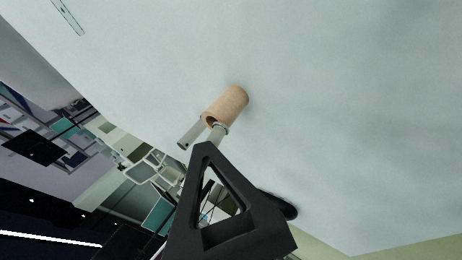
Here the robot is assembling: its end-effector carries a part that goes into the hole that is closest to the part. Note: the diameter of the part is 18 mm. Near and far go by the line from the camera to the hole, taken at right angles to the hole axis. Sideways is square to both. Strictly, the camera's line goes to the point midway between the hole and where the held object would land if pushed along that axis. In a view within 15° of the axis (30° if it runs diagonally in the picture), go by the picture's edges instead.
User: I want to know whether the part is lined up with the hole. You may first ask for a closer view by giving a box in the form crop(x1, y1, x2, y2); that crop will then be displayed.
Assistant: crop(190, 80, 290, 180)
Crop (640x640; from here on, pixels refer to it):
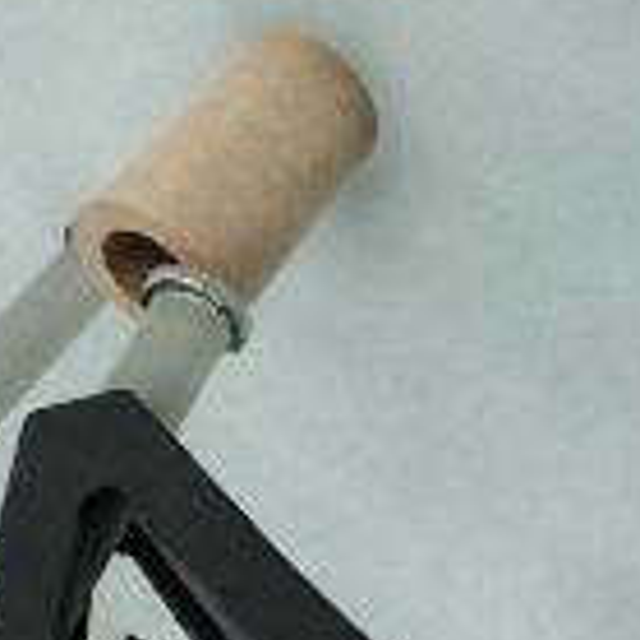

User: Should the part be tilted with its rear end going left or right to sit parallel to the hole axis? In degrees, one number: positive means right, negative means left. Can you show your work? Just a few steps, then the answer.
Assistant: Leading end at (200, 304)
10 mm back along its center line: (170, 356)
If it were straight, that would be at (162, 350)
The difference has a component of 10.0 px right
At about 6.88 px/mm, that's 10.0 / 6.88 = 1.5 mm
Its rear end leans asin(1.5 / 10) = 9° that way, so its leading end points left
Final answer: -9

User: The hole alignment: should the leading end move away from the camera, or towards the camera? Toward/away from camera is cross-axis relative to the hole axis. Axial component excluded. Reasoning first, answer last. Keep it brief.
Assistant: Leading end at (200, 304), hole at (150, 277)
Gap along the axis ≈ 5.7 mm
Pushed straight in, it lands at (220, 279)
Its miss has a component of 44.4 px towards the camera
Scale that way ≈ 3.21 px/mm
Offset = 44.4 / 3.21 = 13.8 mm
Final answer: away
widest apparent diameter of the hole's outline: 122 px
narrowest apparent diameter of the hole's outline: 60 px
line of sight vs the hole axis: 60°
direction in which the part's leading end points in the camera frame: [0.40, -0.76, 0.51]
